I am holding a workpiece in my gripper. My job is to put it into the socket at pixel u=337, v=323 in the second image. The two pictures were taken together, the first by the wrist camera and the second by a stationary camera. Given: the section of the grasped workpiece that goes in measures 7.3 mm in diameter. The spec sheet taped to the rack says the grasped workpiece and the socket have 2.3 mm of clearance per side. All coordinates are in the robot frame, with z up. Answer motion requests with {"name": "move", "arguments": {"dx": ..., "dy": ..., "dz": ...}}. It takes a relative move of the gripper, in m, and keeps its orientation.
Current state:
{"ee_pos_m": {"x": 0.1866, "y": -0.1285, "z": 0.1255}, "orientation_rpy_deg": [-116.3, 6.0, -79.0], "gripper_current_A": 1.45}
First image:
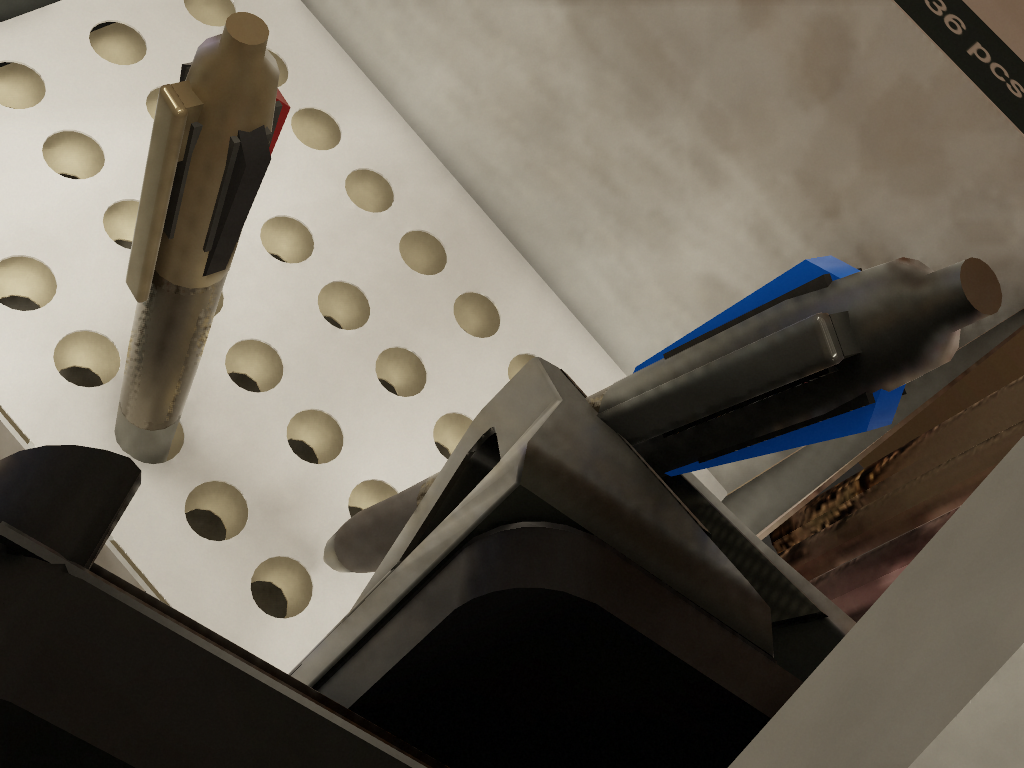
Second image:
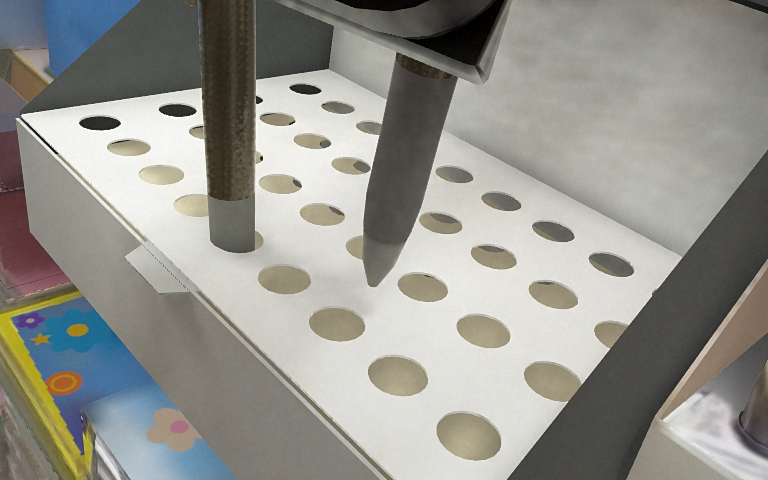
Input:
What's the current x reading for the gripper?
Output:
0.1866 m
